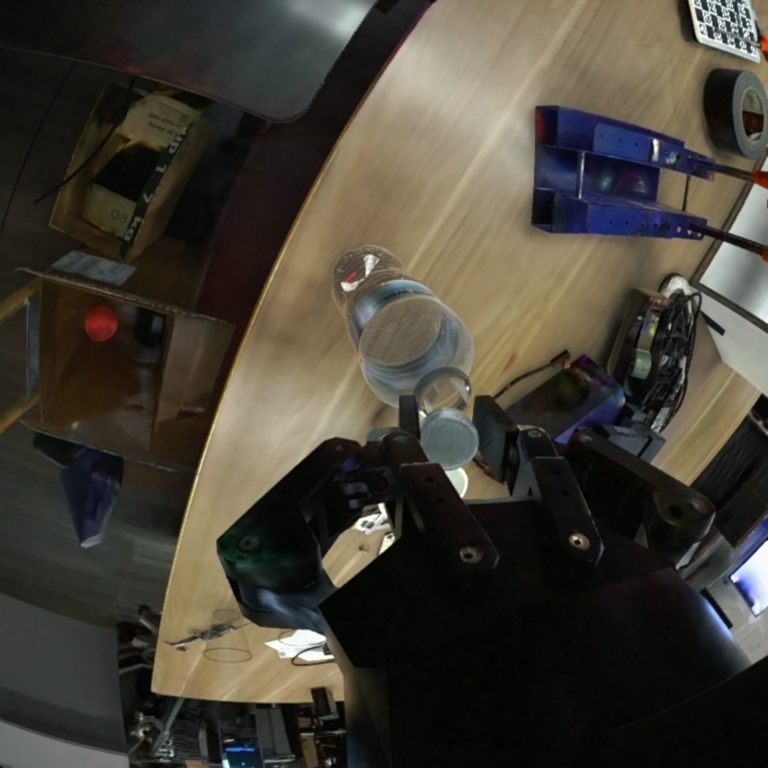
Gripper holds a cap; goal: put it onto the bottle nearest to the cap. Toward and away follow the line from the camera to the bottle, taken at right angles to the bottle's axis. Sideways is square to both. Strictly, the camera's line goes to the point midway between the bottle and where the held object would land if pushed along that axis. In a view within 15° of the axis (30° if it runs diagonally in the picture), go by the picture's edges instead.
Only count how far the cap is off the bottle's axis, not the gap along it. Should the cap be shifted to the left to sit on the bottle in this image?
No
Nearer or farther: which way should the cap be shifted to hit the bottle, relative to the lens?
Nearer
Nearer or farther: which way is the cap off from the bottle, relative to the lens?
Farther
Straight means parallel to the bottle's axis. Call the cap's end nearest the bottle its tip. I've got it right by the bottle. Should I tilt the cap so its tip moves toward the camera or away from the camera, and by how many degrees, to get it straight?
Tip toward the camera, 18°
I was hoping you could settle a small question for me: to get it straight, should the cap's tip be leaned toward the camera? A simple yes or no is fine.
Yes
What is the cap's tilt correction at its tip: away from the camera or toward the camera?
The tip needs 18° toward the camera.
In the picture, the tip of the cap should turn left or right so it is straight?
left
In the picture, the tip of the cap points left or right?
right
